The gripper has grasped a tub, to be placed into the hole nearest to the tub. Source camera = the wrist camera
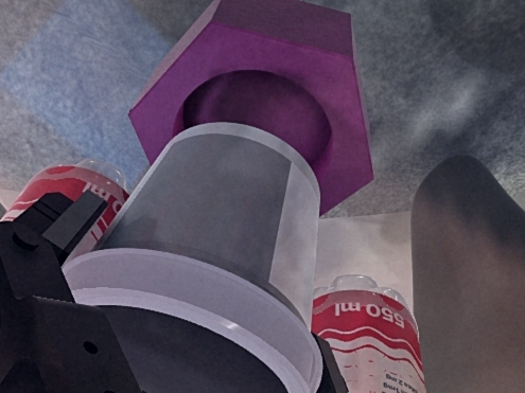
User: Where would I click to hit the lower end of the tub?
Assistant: (238, 186)
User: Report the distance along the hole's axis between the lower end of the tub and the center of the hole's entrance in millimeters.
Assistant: 41.7 mm
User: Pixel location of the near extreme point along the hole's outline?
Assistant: (268, 71)
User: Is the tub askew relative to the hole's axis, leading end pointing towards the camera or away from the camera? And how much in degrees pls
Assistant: Towards, 11°
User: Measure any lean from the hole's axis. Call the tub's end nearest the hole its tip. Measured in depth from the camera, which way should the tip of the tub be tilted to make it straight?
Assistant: Away from the camera
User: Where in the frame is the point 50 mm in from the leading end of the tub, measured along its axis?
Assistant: (191, 316)
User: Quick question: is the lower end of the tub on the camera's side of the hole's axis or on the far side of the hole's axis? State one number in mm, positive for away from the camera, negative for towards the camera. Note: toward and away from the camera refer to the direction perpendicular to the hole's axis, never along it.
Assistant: -9.8
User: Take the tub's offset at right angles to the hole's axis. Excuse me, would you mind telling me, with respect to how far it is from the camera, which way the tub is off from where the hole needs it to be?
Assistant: Too near the camera
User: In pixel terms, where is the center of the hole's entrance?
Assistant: (250, 147)
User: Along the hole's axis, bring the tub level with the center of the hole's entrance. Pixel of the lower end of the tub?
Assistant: (252, 124)
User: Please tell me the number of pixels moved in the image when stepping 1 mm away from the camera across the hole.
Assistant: 2.3
